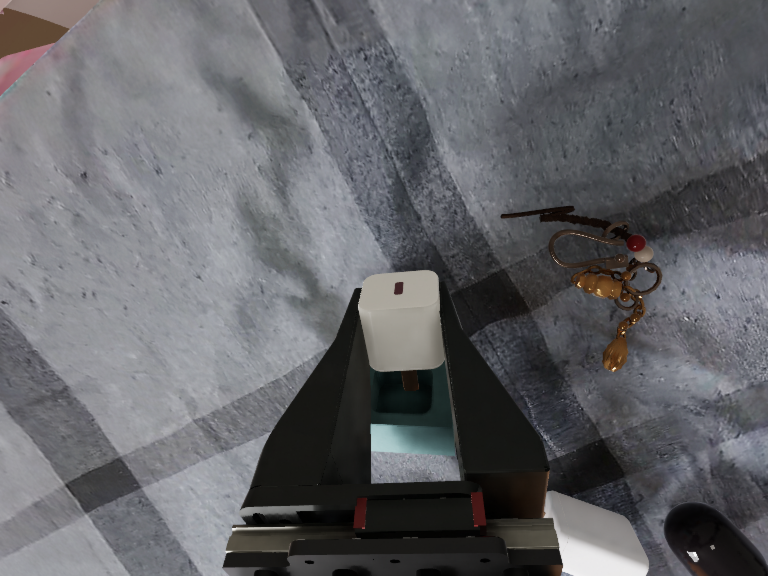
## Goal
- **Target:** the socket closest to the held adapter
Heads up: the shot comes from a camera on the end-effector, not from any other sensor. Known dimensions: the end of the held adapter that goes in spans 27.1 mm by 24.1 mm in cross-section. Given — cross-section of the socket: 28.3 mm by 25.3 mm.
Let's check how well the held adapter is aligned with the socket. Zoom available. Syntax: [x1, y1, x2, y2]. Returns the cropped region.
[270, 210, 560, 500]
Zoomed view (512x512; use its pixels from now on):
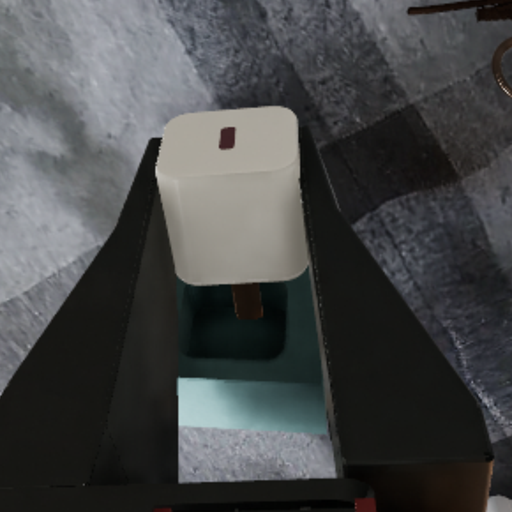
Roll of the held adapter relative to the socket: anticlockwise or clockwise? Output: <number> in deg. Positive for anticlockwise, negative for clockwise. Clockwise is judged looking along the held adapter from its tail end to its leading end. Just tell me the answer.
4.5
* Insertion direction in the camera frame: [0.14, 0.70, 0.70]
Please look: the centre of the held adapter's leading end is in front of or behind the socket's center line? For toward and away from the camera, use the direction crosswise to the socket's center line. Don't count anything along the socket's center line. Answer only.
In front
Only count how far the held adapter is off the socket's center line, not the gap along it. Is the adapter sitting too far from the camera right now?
No
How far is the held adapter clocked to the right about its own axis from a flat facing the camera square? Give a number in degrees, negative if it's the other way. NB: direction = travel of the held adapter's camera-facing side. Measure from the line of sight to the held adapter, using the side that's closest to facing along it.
-7.1
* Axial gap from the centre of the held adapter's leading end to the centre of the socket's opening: 20.3 mm
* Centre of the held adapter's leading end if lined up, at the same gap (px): (223, 271)
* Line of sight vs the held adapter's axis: 47.3°
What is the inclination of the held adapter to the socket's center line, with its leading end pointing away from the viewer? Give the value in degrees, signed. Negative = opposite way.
-14.0
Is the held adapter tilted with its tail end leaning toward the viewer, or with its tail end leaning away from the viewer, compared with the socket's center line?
Away
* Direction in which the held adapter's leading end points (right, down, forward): [0.14, 0.85, 0.51]
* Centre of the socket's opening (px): (232, 315)
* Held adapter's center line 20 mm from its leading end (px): (241, 231)
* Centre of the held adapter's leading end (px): (250, 298)
